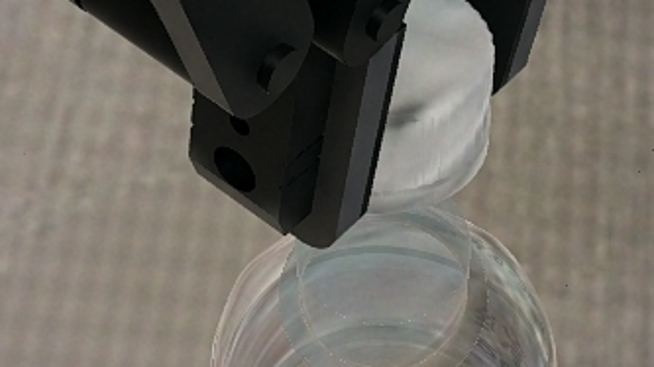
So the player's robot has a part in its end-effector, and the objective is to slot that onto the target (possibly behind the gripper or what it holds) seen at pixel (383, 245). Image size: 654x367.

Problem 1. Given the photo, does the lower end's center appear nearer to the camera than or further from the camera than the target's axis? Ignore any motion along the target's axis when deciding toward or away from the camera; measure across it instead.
further

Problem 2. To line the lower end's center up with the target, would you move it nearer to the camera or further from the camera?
nearer

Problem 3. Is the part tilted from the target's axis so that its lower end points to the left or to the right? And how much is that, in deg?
1 degree left

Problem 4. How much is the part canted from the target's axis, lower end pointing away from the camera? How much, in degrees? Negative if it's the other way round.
-15

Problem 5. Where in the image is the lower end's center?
(374, 131)

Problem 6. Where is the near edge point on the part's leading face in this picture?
(375, 215)

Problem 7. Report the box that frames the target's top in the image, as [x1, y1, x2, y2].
[293, 168, 471, 326]

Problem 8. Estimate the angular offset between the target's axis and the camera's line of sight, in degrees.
27

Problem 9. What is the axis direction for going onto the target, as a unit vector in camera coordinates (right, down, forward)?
[-0.04, 0.48, 0.88]

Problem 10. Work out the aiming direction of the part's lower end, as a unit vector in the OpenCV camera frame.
[-0.05, 0.69, 0.72]

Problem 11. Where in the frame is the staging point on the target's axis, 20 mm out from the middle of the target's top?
(383, 176)

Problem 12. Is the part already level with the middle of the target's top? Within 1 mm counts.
no

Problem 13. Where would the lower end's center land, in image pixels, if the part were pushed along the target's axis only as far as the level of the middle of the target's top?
(375, 193)
